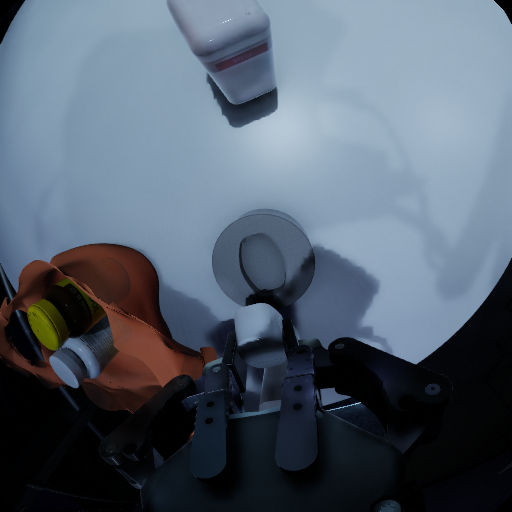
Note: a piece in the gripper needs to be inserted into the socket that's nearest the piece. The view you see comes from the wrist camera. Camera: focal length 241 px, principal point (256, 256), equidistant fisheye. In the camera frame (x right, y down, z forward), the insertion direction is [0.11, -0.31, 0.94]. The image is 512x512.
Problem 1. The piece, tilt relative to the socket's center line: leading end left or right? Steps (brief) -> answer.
Leading end at (259, 324)
20 mm back along its center line: (264, 351)
If it were straight, that would be at (256, 343)
The difference has a component of 9.9 px right
At about 1.71 px/mm, that's 9.9 / 1.71 = 5.8 mm
Its tail end leans asin(5.8 / 20) = 17° that way, so its leading end points left
Final answer: Left

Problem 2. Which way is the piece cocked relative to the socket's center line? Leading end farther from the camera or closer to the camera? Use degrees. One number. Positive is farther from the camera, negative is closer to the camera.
-22

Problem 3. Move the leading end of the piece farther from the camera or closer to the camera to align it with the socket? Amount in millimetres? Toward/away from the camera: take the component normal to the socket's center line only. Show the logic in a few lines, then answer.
Leading end at (259, 324), socket at (262, 266)
Gap along the axis ≈ 34.0 mm
Pushed straight in, it lands at (263, 299)
Its miss has a component of 32.3 px farther from the camera
Scale that way ≈ 1.21 px/mm
Offset = 32.3 / 1.21 = 26.7 mm
Final answer: 26.7 mm closer

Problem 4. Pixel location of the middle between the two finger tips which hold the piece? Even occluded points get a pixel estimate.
(263, 338)

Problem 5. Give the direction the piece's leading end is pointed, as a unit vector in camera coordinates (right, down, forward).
[-0.13, -0.67, 0.73]
